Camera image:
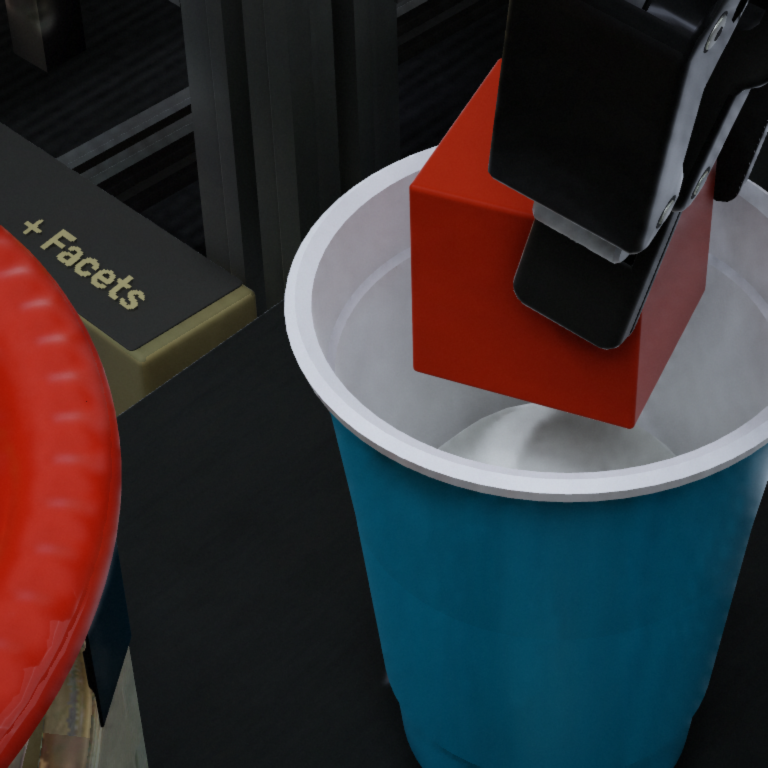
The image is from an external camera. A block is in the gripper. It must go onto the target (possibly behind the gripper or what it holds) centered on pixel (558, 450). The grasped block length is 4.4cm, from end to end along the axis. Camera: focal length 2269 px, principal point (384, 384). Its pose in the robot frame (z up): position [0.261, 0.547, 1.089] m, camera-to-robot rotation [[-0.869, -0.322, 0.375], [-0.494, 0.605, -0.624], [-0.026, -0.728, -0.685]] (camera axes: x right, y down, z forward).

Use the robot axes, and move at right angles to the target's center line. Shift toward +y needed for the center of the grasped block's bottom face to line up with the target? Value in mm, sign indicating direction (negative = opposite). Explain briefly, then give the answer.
Move to the right ≈ 0.3 mm, along [-0.91, -0.42, 0.00]
Move further from the camera ≈ -8.3 mm, along [0.42, -0.91, 0.00]
y: 0.3 × -0.42 + -8.3 × -0.91 = 7.4 mm
Answer: 7.4

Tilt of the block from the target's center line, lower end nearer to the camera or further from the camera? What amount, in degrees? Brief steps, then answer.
Lower end at (561, 330)
10 mm back along its center line: (563, 290)
If it were straight, that would be at (563, 291)
The difference has a component of 0.9 px further from the camera
At about 3.48 px/mm, that's 0.9 / 3.48 = 0.3 mm
Its upper end leans asin(0.3 / 10) = 2° that way, so its lower end points nearer to the camera
Answer: 2° nearer

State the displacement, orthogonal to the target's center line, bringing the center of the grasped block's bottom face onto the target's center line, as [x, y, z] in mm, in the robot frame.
[-3.7, 7.4, 0.0]

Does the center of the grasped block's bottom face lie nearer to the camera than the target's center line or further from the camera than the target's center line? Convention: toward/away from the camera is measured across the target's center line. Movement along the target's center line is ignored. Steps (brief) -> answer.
Lower end at (561, 330), target at (558, 450)
Gap along the axis ≈ 24.1 mm
Pushed straight on, it lands at (558, 420)
Its miss has a component of 29.3 px further from the camera
Scale that way ≈ 3.55 px/mm
Offset = 29.3 / 3.55 = 8.3 mm
Answer: Further

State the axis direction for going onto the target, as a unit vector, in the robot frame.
[0.00, 0.00, -1.00]

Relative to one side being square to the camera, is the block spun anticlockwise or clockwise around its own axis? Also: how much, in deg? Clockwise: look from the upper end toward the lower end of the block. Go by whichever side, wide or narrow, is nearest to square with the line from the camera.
19° clockwise

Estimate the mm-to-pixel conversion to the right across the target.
5.1

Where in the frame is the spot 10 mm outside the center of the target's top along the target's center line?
(559, 413)

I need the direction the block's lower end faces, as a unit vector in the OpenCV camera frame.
[0.02, 0.74, 0.67]

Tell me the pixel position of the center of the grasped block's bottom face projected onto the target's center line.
(561, 359)
